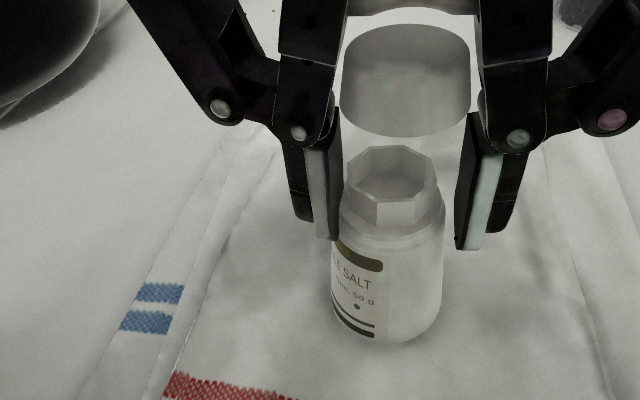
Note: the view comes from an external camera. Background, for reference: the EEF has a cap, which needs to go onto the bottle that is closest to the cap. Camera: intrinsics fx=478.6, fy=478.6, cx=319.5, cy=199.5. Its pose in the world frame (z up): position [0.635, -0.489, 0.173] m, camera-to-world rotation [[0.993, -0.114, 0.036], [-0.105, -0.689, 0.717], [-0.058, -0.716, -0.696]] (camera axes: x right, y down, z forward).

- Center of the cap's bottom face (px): (404, 98)
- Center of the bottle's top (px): (390, 171)
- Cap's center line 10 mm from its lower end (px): (406, 61)
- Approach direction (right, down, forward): [0.06, 0.72, 0.70]
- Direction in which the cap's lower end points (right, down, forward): [0.07, 0.73, 0.68]
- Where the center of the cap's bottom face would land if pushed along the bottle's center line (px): (397, 184)
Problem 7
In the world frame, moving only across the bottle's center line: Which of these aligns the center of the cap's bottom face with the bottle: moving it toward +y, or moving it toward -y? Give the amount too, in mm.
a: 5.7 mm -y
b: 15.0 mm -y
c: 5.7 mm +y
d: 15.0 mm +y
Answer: c
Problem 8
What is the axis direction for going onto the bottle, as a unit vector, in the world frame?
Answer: [0.00, 0.00, -1.00]
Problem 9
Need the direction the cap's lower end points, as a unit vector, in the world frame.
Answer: [0.01, -0.02, -1.00]
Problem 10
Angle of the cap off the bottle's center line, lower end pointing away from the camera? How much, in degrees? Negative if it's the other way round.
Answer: -1
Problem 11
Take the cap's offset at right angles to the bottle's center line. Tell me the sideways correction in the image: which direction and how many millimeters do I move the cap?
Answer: Left, 2.2 mm
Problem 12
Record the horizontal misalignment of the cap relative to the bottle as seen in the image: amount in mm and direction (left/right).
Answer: 2.2 mm right
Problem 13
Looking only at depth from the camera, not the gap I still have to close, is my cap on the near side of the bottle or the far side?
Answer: It's on the near side.
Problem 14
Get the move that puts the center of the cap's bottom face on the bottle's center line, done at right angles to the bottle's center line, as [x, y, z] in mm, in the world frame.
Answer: [-0.8, 5.7, 0.0]
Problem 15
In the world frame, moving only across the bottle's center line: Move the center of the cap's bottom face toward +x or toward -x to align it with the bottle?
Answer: -x
